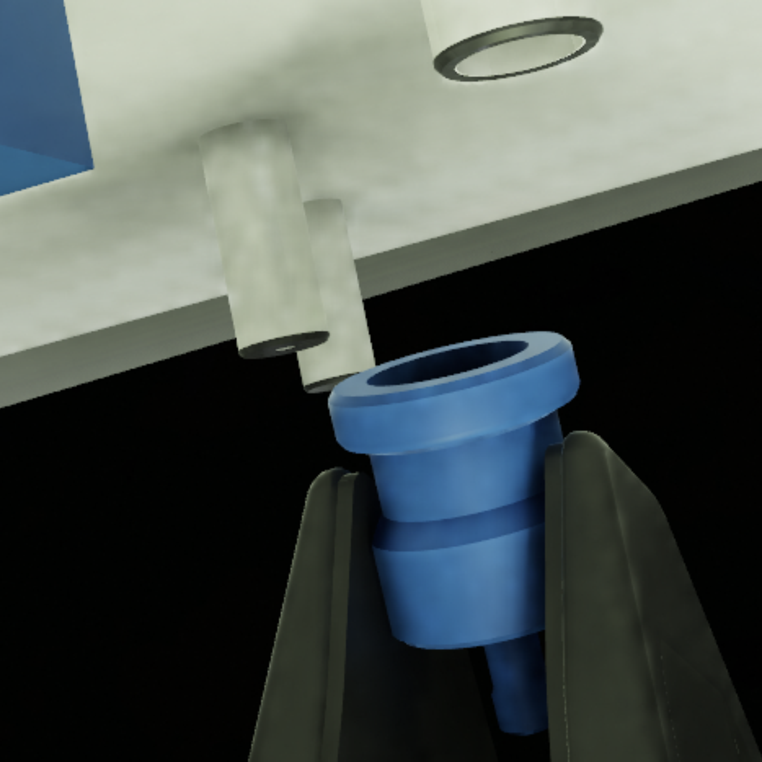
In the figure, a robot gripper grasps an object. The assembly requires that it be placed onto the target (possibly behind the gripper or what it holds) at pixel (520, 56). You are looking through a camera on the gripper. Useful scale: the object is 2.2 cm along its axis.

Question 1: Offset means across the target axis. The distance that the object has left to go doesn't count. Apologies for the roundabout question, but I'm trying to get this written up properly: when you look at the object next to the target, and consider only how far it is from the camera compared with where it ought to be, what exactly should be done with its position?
Move it closer to the camera

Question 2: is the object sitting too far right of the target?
no

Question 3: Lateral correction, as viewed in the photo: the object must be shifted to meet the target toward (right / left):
Right

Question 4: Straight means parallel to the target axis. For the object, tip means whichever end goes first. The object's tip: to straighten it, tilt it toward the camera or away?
Away, by 15°.
